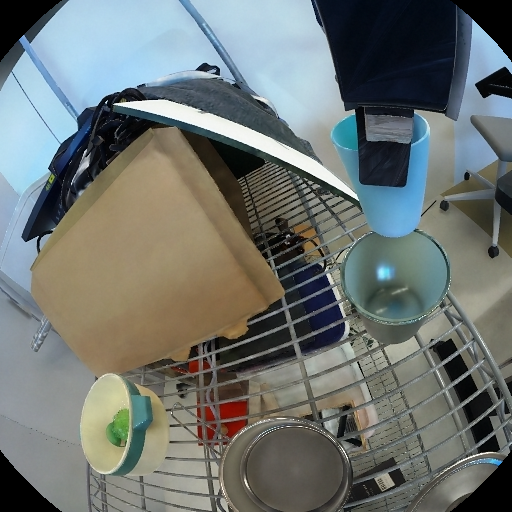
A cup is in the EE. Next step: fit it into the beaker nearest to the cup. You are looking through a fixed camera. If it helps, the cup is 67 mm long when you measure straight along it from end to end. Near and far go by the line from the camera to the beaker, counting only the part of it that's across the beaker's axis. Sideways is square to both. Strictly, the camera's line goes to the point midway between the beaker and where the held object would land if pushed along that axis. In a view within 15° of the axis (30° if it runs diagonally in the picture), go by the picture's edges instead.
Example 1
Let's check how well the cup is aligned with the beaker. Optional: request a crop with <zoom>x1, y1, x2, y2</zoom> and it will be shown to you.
<zoom>262, 120, 512, 370</zoom>
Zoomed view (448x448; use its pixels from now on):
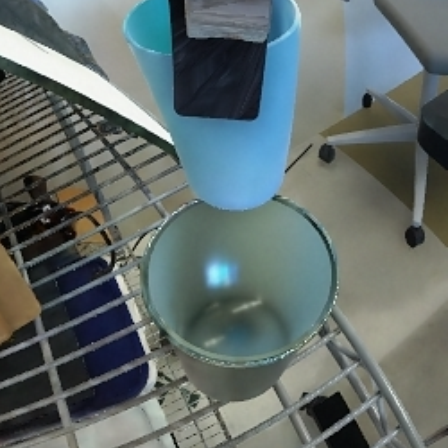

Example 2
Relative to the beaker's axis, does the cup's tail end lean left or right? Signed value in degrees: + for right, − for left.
1

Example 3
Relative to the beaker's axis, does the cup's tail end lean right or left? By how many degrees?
1° right

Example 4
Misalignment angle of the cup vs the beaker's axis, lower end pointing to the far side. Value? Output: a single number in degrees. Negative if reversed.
5

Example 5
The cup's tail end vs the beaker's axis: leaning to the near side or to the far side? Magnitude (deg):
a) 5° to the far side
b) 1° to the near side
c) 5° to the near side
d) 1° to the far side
c

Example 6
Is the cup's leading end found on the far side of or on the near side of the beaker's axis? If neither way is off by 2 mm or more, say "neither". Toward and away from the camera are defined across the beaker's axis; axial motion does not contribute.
far side

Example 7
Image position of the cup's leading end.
(235, 171)

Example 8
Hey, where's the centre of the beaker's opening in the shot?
(240, 263)

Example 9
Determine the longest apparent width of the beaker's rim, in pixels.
193

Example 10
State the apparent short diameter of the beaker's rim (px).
169

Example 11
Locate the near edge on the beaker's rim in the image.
(234, 360)

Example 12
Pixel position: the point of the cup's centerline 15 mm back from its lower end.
(233, 142)

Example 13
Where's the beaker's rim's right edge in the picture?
(335, 264)

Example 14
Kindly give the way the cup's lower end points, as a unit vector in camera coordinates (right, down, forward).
[0.48, 0.55, 0.68]

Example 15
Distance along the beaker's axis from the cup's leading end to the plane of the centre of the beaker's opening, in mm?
10.6 mm

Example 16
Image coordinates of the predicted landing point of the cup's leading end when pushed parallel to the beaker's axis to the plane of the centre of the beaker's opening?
(236, 191)

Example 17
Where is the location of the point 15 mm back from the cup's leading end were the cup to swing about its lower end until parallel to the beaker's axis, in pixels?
(232, 140)
